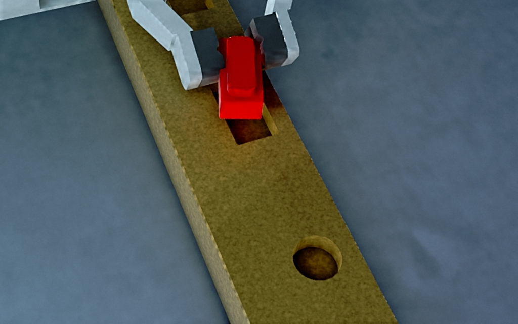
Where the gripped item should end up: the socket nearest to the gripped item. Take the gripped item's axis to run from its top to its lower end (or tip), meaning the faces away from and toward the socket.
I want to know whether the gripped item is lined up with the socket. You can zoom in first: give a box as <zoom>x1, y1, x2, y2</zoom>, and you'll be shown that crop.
<zoom>150, 0, 330, 180</zoom>
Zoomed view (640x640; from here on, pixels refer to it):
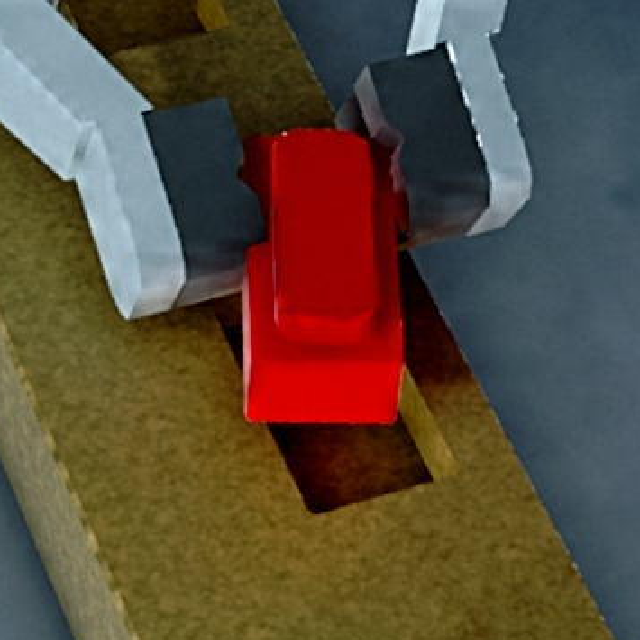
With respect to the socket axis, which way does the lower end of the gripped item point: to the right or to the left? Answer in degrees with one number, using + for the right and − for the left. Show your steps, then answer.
Lower end at (316, 307)
10 mm back along its center line: (322, 247)
If it were straight, that would be at (322, 247)
The difference has a component of 0.3 px to the left
At about 9.46 px/mm, that's 0.3 / 9.46 = 0.0 mm
Its top leans asin(0.0 / 10) = 0° that way
So: 0
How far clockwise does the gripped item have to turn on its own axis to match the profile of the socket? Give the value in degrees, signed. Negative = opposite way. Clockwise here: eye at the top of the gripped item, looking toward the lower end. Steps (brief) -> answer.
Across its lower end, its midline runs from (242, 305) to (389, 308)
Matched to the socket, that would run from (247, 325) to (384, 289)
So it's rolled about 20° clockwise
So: -20
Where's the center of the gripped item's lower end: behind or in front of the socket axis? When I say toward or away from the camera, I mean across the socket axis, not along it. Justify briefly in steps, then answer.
Lower end at (316, 307), socket at (329, 378)
Gap along the axis ≈ 8.2 mm
Pushed straight in, it lands at (311, 354)
Its miss has a component of 22.6 px away from the viewer
Scale that way ≈ 7.1 px/mm
Offset = 22.6 / 7.1 = 3.2 mm
So: Behind
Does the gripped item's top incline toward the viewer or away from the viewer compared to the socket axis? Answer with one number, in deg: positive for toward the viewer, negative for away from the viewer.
-1
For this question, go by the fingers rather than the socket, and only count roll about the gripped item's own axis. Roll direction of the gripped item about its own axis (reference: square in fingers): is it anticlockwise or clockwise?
Clockwise
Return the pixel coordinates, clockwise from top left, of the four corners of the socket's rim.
(202, 288), (346, 250), (461, 472), (311, 516)
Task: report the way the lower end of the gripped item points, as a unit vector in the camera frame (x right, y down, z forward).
[-0.08, 0.56, 0.82]
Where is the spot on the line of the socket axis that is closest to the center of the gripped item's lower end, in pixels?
(334, 332)
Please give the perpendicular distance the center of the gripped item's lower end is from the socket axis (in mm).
3.9 mm
